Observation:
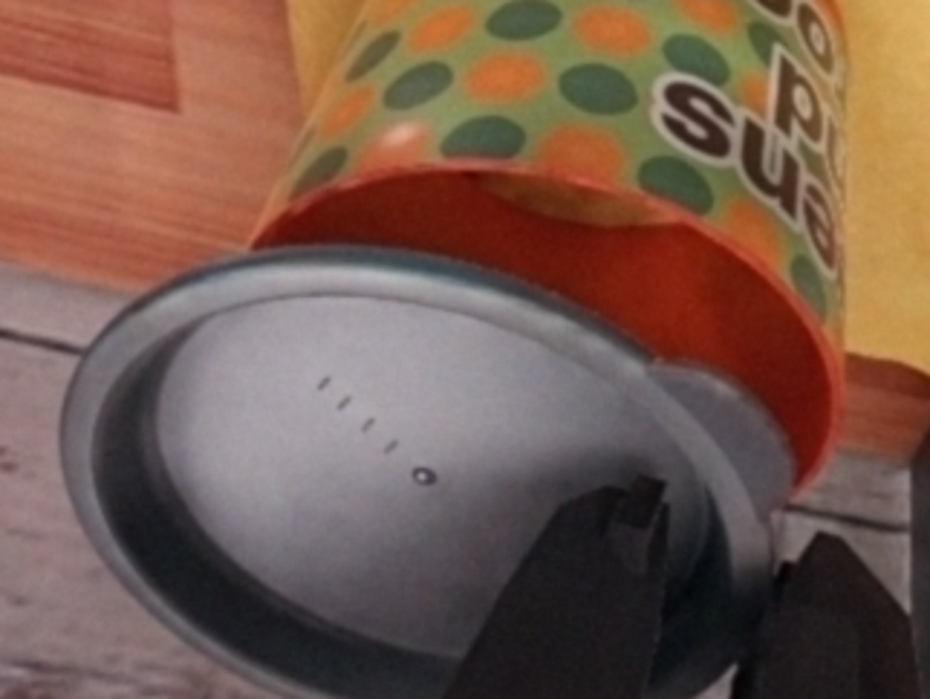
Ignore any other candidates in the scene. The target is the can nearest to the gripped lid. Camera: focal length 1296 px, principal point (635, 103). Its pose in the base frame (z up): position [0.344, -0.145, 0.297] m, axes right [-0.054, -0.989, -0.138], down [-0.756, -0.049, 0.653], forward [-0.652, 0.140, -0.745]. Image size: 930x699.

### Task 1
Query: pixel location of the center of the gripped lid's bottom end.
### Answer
(428, 482)

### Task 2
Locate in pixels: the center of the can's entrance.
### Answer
(530, 387)

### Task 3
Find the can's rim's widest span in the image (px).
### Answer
606

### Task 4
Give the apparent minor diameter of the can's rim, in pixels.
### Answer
362

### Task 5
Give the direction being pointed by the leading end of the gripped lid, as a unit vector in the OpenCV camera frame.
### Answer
[0.13, -0.55, 0.83]

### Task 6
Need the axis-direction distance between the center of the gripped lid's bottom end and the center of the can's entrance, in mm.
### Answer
12.9

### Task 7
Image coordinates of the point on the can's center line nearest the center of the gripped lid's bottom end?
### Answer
(503, 497)

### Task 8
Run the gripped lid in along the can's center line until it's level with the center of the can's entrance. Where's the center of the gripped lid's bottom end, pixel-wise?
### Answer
(460, 372)

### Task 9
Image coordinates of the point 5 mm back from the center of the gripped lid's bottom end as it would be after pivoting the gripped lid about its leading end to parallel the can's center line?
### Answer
(414, 529)

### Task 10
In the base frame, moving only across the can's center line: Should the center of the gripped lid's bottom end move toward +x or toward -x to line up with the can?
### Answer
-x

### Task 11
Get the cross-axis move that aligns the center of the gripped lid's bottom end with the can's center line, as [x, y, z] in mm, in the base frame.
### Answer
[-1.4, -7.1, 0.0]

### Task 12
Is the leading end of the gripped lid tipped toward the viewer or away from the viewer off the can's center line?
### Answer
away

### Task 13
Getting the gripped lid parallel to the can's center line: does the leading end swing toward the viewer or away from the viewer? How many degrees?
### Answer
8° toward

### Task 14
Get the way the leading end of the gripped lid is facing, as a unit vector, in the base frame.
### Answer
[-0.13, 0.01, -0.99]

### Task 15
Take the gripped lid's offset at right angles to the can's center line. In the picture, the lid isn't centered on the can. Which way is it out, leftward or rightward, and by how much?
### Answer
Leftward, 7.2 mm

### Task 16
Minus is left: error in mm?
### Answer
-7.2 mm

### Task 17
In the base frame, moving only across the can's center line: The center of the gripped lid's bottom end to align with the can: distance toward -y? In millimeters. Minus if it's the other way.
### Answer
7.1

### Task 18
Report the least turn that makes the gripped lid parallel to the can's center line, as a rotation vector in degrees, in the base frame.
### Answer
[-1, -8, 0]
